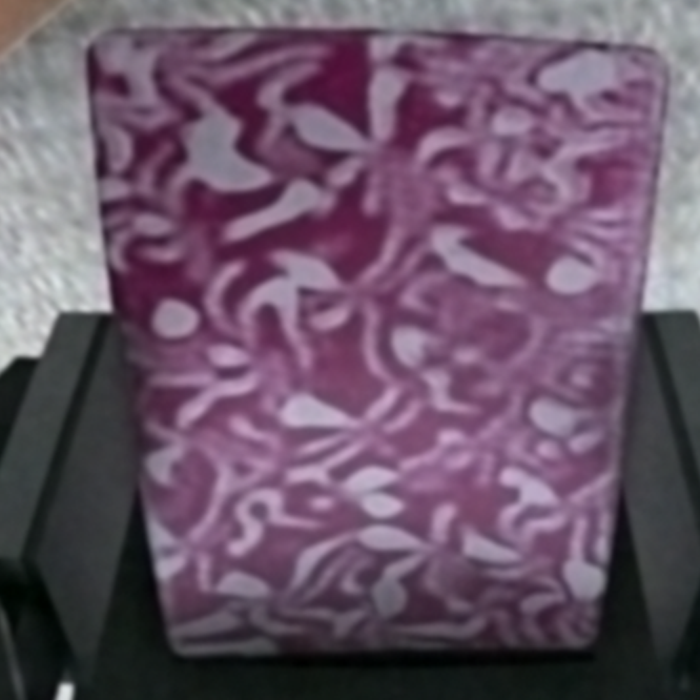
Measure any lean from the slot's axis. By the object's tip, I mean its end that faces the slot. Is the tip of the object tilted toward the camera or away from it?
toward

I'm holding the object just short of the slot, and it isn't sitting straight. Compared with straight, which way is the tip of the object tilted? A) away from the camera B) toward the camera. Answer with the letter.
B

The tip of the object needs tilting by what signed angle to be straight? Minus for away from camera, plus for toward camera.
-20°

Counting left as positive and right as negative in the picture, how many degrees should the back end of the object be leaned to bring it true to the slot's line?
-2°

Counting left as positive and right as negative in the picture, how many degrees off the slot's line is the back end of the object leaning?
2°
